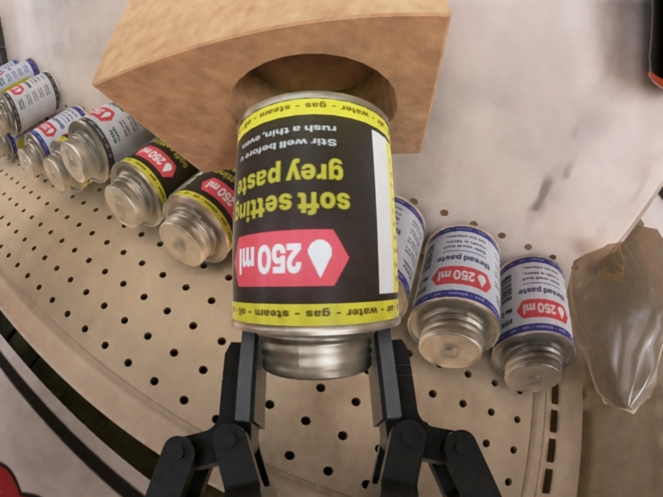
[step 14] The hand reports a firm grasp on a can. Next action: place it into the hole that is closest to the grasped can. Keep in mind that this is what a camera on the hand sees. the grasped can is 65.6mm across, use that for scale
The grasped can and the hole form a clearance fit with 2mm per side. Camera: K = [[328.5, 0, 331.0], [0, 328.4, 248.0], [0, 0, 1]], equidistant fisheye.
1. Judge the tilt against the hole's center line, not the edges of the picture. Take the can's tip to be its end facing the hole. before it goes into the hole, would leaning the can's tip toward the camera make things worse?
yes
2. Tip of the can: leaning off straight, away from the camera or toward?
Toward
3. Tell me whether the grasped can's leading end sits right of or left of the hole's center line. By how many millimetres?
0 mm
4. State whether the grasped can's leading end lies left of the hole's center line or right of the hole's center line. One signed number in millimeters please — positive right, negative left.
0
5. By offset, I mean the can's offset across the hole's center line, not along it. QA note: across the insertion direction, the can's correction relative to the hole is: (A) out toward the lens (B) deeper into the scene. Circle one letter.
A
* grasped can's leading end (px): [313, 132]
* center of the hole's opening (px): [313, 110]
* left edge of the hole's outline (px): [230, 114]
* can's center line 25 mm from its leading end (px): [314, 186]
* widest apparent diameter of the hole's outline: 169 px
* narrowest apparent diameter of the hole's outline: 95 px
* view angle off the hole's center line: 56°
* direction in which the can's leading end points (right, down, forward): [-0.02, -0.99, 0.12]
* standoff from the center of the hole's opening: 5 mm
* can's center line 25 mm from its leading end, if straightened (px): [313, 185]
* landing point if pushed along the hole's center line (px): [313, 122]
